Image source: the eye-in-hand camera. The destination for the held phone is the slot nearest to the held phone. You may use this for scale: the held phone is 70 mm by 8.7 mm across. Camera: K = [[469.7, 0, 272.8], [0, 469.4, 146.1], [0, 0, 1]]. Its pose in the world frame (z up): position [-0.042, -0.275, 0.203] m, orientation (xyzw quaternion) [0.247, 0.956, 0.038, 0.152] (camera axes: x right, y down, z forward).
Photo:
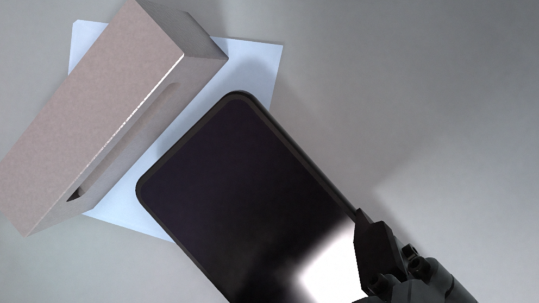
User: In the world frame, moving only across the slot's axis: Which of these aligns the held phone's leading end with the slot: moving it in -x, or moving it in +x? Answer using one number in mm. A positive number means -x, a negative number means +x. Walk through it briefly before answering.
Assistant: Move right ≈ -20.4 mm, along [-0.86, -0.22, -0.47]
Move away from the camera ≈ -0.6 mm, along [0.45, 0.12, -0.88]
x: -20.4 × -0.86 + -0.6 × 0.45 = 17.3 mm
So: -17.3
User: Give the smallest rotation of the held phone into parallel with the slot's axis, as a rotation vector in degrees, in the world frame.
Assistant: [4, 1, 2]
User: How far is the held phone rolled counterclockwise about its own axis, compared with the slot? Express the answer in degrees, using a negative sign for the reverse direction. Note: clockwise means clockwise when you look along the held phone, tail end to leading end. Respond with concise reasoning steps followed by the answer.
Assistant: Across its leading end, its midline runs from (135, 181) to (232, 87)
Matched to the slot, that would run from (136, 181) to (232, 87)
So it's rolled about 1° clockwise
So: -1
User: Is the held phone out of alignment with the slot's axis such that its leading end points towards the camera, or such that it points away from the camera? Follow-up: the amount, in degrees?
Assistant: towards, 5 degrees
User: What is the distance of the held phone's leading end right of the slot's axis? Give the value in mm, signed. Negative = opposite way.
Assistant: 20.4
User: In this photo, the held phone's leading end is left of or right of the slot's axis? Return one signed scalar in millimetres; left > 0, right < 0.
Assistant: -20.4
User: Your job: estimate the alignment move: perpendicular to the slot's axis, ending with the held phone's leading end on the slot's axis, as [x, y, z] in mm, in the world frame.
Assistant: [17.2, 4.5, 10.0]
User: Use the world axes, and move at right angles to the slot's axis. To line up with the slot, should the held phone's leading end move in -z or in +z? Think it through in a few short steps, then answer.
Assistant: Move right ≈ -20.4 mm, along [-0.86, -0.22, -0.47]
Move away from the camera ≈ -0.6 mm, along [0.45, 0.12, -0.88]
z: -20.4 × -0.47 + -0.6 × -0.88 = 10.1 mm
So: +z
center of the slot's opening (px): (122, 144)
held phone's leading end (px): (182, 136)
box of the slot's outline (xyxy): [64, 82, 183, 203]
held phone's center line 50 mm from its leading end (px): (261, 224)
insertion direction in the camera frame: [-0.68, -0.73, 0.08]
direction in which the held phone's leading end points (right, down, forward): [-0.67, -0.74, -0.01]
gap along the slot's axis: 13.8 mm
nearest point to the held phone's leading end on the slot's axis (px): (144, 168)
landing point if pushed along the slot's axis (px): (160, 113)
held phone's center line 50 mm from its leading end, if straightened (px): (262, 224)
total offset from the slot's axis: 20.4 mm
